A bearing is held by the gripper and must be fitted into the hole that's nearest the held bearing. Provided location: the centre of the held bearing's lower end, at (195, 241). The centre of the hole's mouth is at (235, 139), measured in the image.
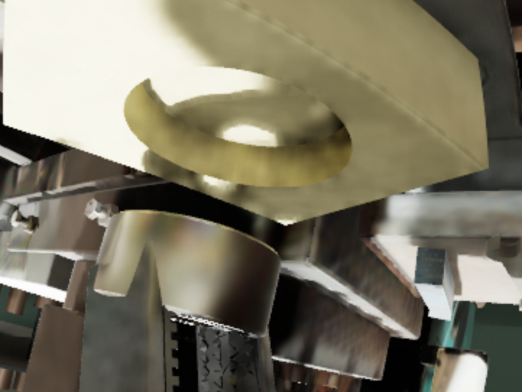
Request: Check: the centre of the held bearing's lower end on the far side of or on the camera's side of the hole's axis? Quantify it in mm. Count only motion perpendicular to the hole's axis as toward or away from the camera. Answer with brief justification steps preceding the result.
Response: Leading end at (195, 241), hole at (235, 139)
Gap along the axis ≈ 19.4 mm
Pushed straight in, it lands at (209, 179)
Its miss has a component of 44.4 px away from the camera
Scale that way ≈ 1.56 px/mm
Offset = 44.4 / 1.56 = 28.5 mm
Final answer: 28.5 mm to the far side
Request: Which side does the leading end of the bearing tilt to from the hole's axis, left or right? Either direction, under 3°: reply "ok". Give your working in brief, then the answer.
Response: Leading end at (195, 241)
20 mm back along its center line: (177, 310)
If it were straight, that would be at (178, 310)
The difference has a component of 1.1 px left
At about 3.63 px/mm, that's 1.1 / 3.63 = 0.3 mm
Its back end leans asin(0.3 / 20) = 1° that way, so its leading end points right
Final answer: ok
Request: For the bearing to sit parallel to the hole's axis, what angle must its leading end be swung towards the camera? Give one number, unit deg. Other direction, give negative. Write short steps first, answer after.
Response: If it were straight, the bearing would be seen about 77° from end-on
It's seen about 77° from end-on
Its back end leans 77 - 77 = 0°
Final answer: 0
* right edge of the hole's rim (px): (345, 167)
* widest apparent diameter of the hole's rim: 233 px
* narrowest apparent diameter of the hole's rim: 111 px
